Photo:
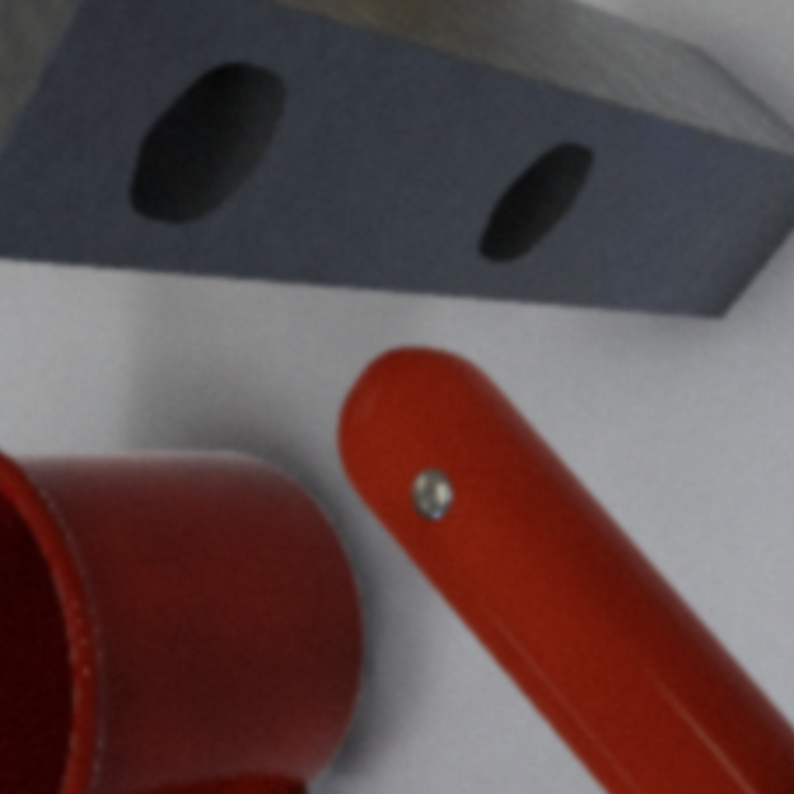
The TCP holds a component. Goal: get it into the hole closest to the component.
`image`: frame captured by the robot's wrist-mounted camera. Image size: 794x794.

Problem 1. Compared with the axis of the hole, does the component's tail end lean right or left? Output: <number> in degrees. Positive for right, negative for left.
1

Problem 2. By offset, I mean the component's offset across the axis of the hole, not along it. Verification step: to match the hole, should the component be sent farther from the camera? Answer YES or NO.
NO

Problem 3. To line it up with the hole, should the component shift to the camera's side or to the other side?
the camera's side
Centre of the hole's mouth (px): (208, 145)
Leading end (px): (369, 374)
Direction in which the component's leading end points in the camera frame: [-0.60, -0.65, 0.47]
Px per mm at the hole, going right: 9.6
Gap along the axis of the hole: 26 mm
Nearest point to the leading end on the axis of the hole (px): (347, 310)
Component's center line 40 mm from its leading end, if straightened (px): (616, 670)
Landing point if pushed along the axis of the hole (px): (237, 215)
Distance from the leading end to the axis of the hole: 13 mm
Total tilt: 1°
